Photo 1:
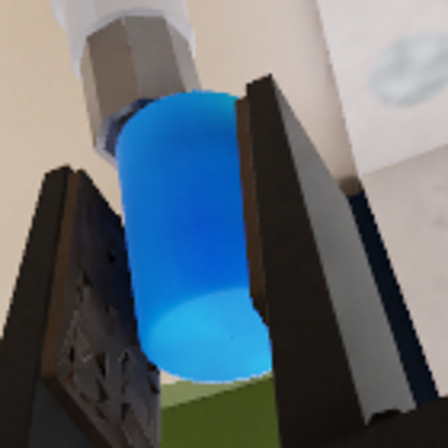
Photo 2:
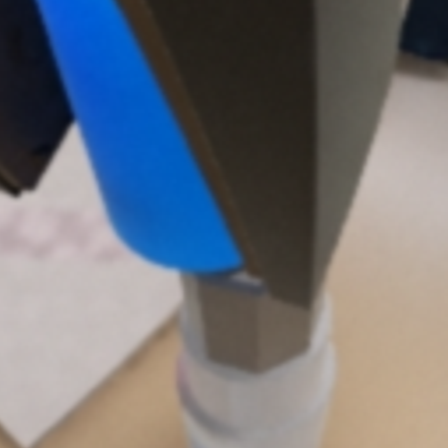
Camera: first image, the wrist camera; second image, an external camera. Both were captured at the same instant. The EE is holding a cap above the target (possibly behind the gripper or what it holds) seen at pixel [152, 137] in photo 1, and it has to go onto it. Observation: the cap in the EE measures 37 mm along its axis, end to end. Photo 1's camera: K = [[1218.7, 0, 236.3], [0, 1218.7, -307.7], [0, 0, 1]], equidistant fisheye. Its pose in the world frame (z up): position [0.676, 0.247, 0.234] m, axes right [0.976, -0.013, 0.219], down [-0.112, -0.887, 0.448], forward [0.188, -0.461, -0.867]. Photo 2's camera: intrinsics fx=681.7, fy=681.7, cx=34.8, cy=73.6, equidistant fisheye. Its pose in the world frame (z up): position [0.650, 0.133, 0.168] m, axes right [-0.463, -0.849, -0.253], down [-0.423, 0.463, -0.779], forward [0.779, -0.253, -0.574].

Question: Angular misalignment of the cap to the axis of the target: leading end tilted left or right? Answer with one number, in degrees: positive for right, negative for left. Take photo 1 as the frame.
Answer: 3
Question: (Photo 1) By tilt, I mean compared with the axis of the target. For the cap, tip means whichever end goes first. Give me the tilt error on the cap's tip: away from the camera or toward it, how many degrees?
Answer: Away from the camera, 3°
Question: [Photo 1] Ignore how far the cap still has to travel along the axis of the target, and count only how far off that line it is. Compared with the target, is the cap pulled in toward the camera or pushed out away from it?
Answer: Pulled in
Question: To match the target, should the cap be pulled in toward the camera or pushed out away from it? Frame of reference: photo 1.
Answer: Pushed out
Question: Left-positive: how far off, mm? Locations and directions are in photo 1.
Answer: -5.8 mm
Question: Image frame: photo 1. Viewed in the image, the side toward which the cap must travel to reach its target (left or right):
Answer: Left
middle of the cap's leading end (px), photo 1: (193, 145)
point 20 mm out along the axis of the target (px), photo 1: (176, 234)
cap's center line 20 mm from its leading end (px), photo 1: (212, 243)
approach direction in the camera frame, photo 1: [-0.22, -0.45, 0.87]
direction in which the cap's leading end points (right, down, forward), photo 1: [-0.16, -0.41, 0.90]
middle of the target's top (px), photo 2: (252, 228)
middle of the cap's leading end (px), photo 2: (205, 184)
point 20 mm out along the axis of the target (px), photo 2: (245, 99)
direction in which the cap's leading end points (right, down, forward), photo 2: [0.26, 0.73, 0.63]
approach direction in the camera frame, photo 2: [0.25, 0.78, 0.57]
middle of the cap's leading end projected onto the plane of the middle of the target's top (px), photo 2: (209, 212)
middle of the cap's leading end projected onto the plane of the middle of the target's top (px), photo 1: (187, 122)
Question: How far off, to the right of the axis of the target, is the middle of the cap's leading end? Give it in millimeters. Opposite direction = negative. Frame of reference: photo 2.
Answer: -5.1
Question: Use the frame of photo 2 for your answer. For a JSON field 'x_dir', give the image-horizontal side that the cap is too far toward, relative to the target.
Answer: left
